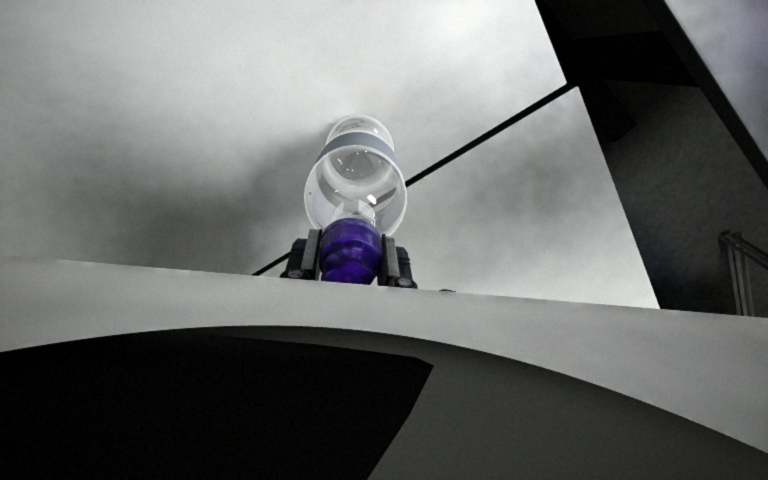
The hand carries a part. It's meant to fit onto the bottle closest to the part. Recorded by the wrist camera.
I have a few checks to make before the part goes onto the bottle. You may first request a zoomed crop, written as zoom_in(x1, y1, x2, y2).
zoom_in(260, 160, 410, 310)
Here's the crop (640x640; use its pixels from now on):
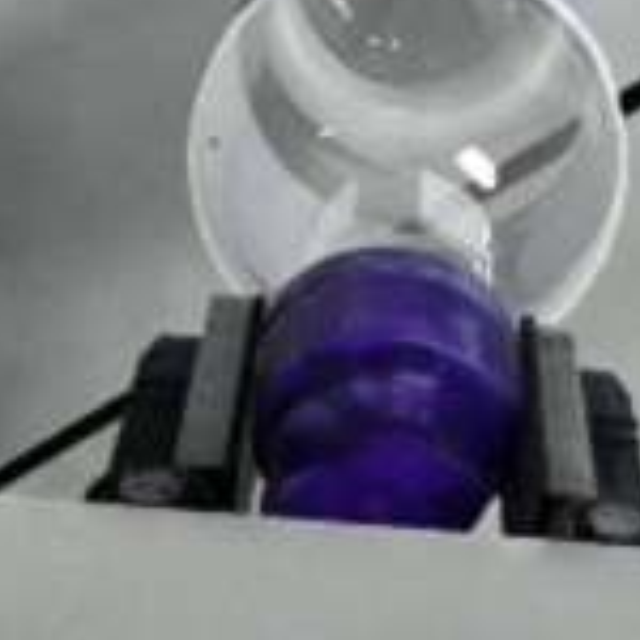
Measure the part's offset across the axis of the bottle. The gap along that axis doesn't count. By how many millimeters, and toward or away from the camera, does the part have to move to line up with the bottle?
4.4 mm away from the camera.
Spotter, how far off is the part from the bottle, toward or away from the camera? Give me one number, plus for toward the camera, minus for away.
+4.4 mm
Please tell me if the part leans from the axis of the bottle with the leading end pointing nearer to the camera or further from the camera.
Nearer
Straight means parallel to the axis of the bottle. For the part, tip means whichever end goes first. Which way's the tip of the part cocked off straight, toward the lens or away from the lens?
Toward
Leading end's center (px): [390, 356]
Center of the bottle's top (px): [395, 305]
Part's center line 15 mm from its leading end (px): [385, 436]
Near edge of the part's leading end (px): [400, 244]
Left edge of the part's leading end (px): [254, 346]
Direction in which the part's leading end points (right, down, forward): [-0.03, -0.60, 0.80]
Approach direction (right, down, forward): [-0.04, -0.42, 0.90]
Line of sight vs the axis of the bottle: 24 deg
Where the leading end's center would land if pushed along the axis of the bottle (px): [397, 275]
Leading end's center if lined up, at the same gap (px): [388, 389]
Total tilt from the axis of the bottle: 12 deg
